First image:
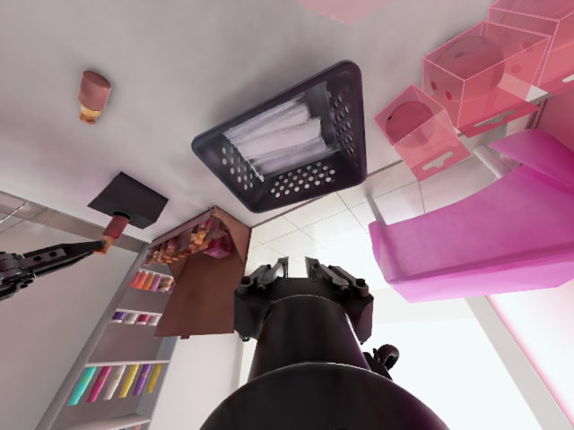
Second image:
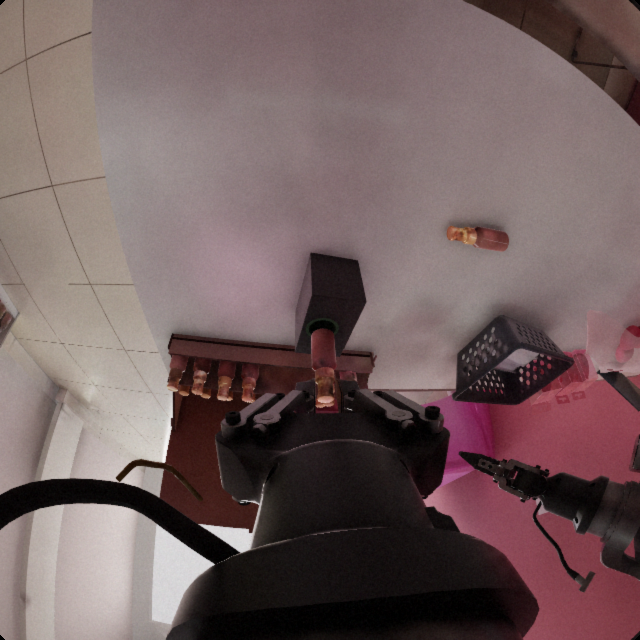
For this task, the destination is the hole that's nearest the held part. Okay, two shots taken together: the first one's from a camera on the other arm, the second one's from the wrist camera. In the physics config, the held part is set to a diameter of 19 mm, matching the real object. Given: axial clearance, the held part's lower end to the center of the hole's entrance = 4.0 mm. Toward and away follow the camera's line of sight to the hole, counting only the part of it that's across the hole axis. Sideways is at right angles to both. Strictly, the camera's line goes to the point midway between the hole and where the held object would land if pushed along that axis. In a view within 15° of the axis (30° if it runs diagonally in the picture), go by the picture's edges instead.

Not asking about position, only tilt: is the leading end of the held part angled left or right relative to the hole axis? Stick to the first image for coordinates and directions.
Left
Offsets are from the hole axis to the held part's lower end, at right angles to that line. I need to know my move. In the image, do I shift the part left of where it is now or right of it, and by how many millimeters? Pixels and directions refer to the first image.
Left of it, 2 mm
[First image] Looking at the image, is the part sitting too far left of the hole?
No
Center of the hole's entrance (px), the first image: (121, 215)
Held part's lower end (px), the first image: (121, 218)
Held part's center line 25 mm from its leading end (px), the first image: (112, 232)
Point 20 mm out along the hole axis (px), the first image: (113, 226)
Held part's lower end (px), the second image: (322, 334)
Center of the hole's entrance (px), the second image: (322, 329)
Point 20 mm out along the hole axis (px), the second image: (323, 348)
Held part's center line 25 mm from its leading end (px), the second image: (324, 360)
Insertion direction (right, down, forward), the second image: [-0.04, -0.75, 0.66]
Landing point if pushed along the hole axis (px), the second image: (322, 330)
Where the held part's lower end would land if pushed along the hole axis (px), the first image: (123, 216)
